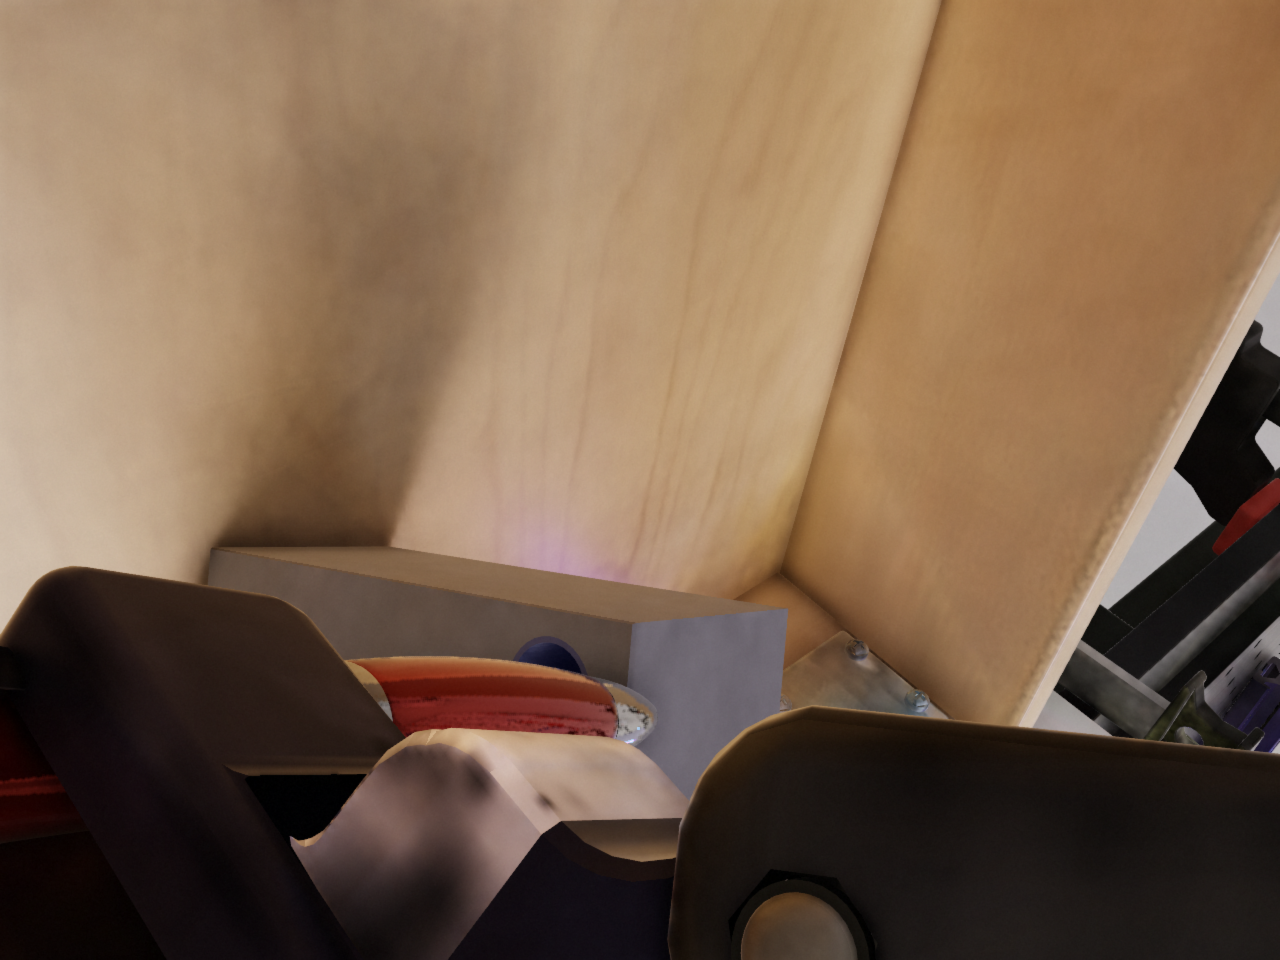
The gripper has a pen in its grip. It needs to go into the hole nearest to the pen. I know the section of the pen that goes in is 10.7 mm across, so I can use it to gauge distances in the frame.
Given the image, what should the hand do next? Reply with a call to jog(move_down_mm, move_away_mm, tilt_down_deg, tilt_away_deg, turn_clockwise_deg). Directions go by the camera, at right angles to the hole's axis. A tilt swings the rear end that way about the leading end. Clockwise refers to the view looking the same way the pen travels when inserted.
jog(-5.4, 16.2, 4, 7, 0)
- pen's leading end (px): (645, 717)
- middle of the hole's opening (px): (547, 689)
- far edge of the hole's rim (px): (512, 696)
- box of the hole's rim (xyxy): [512, 642, 584, 736]
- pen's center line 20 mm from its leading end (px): (554, 722)
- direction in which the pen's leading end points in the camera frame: [0.49, 0.14, 0.86]
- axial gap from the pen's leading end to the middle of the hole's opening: 2.0 mm
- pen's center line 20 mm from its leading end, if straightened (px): (537, 739)
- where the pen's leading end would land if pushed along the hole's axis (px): (654, 715)
